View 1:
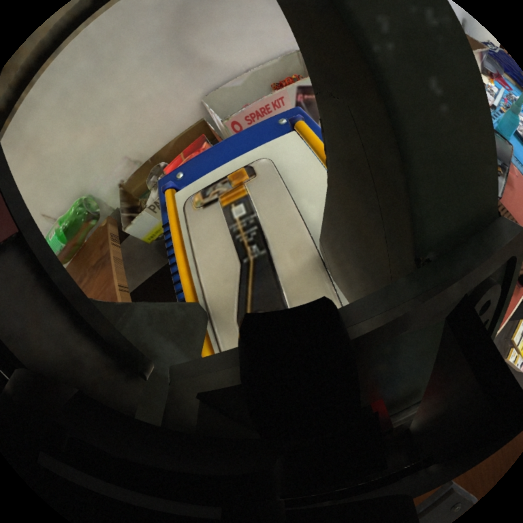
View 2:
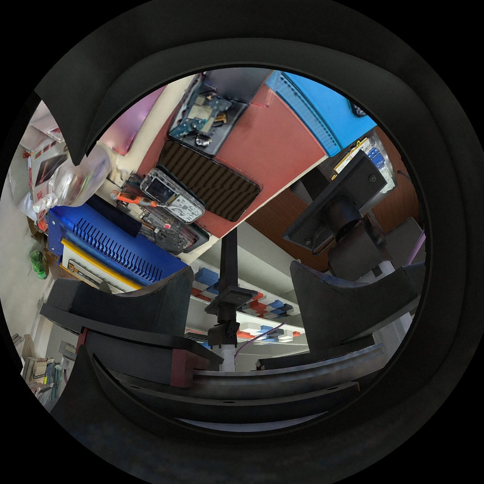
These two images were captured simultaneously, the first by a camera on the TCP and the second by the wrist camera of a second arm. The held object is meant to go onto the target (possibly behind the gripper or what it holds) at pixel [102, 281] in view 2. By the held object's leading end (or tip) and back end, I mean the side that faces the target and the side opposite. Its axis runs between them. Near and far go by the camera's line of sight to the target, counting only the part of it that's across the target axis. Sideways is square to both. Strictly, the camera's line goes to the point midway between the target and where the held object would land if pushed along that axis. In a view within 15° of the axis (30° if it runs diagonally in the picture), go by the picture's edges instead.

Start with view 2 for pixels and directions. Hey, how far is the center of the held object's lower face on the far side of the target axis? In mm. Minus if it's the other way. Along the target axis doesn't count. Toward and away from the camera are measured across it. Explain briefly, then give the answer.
View 2: leading end at [98, 283], target at [102, 281]
View 1: leading end at [259, 280], target at [286, 281]
Let g be the gap along the axis, d the offset away from view 2's camera, and s the offset to the right in view 2
s ≈ -7.5 mm
In view 2 it looks 7.3 mm out along the axis: 0.94 g + 0.34 d = 7.3
In view 1 it looks -11.0 mm across the axis (right is positive): -0.97 d - 0.25 s = -11.0
Solving: g = 3.0 mm, d = 13.3 mm
=> 13.3
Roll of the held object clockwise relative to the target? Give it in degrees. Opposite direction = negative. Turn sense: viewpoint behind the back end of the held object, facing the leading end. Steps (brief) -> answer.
Across its leading end, its midline runs from [68, 263] to [129, 299]
Matched to the target, that would run from [67, 264] to [129, 299]
So it's rolled about 1° clockwise
=> 1
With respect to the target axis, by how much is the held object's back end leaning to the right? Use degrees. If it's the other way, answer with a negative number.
0
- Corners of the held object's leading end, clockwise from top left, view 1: [182, 201], [269, 155], [375, 394], [246, 430]
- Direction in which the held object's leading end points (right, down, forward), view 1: [0.29, 0.26, 0.92]
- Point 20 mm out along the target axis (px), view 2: [99, 290]
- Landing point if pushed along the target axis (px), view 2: [99, 282]
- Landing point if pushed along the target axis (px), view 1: [260, 281]
